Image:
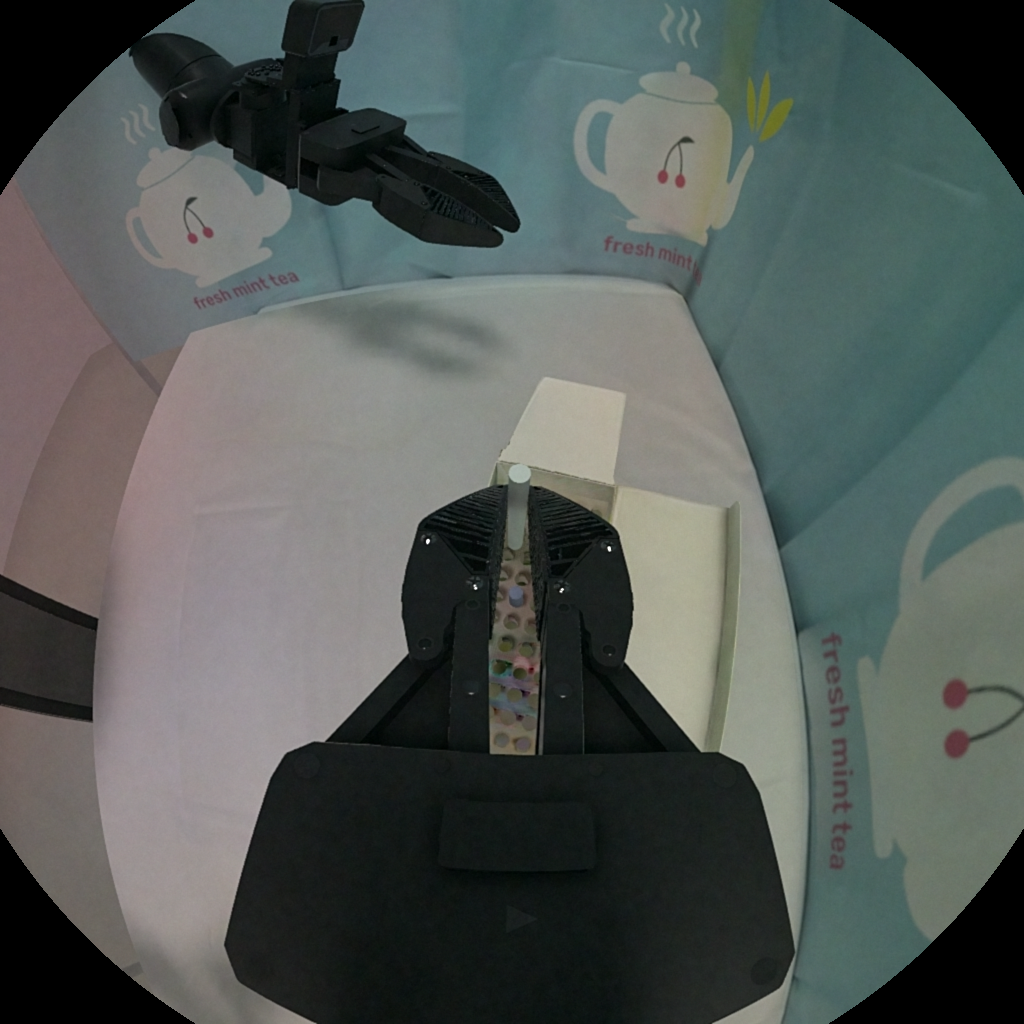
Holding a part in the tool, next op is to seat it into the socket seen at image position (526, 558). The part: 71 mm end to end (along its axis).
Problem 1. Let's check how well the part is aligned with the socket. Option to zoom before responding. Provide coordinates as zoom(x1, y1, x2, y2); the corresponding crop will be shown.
zoom(450, 500, 550, 600)
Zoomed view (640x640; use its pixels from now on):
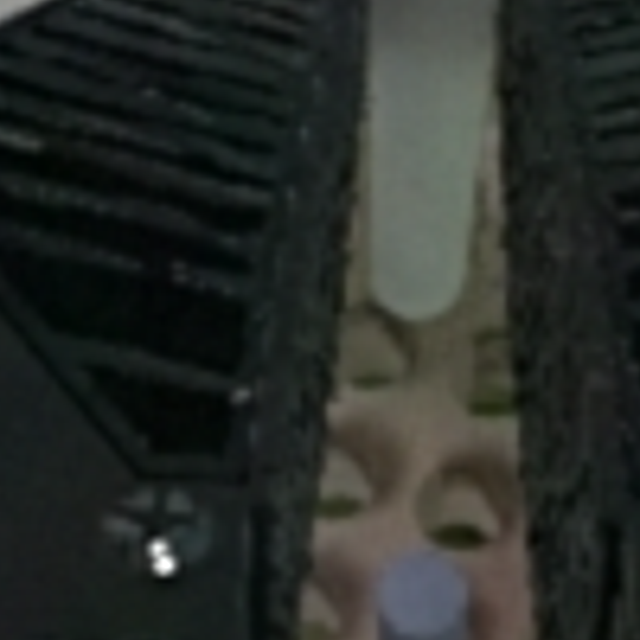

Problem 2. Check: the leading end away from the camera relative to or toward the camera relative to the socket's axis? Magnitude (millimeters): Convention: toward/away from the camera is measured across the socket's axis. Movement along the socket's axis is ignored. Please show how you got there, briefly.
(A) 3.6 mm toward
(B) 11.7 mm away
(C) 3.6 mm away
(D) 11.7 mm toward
Leading end at (416, 277), socket at (492, 375)
Gap along the axis ≈ 33.8 mm
Pushed straight in, it lands at (418, 409)
Its miss has a component of 35.8 px toward the camera
Scale that way ≈ 9.84 px/mm
Offset = 35.8 / 9.84 = 3.6 mm
Answer: A

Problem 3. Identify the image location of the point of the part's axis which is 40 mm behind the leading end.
(430, 60)

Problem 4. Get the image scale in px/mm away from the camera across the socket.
9.8

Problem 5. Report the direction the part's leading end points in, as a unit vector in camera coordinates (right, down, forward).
[-0.02, 0.45, 0.89]

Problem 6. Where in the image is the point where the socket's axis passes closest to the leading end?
(500, 238)

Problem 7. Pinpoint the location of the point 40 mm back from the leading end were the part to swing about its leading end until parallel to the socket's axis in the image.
(412, 62)
